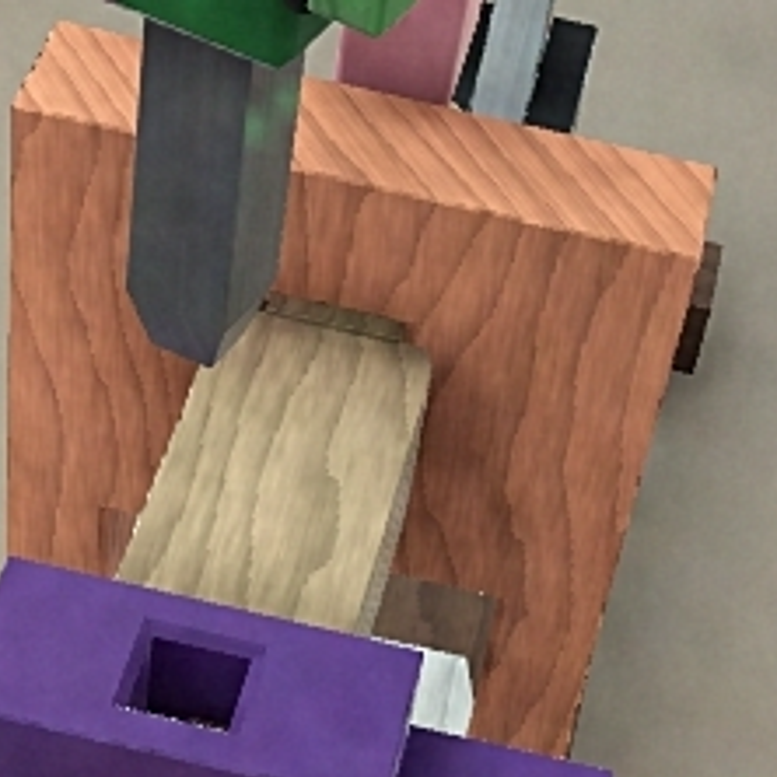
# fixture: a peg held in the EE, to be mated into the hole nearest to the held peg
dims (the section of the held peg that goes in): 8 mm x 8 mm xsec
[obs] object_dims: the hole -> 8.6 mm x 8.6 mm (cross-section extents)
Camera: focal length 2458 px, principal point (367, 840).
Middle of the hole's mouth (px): (190, 675)
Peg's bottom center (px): (196, 339)
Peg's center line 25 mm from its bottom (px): (226, 28)
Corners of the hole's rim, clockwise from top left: (149, 623), (258, 648), (232, 728), (119, 702)
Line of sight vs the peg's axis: 51 degrees
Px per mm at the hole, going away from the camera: 8.9
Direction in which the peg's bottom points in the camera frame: [-0.13, 0.64, 0.76]
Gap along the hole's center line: 3.34 cm
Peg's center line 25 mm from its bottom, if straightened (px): (223, 27)
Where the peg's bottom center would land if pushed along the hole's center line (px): (168, 663)
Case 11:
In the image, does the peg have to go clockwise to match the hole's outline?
No.
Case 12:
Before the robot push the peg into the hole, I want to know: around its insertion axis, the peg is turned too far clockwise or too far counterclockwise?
Too far clockwise
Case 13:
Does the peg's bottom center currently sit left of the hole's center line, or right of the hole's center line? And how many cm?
Left, 0.18 cm
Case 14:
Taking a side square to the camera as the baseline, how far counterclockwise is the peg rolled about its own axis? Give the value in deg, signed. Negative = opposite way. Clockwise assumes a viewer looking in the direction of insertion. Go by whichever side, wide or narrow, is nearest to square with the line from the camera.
-26
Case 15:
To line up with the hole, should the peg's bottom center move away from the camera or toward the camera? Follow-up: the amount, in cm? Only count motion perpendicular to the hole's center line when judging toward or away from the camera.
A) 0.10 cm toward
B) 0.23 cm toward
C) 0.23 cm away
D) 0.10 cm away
A
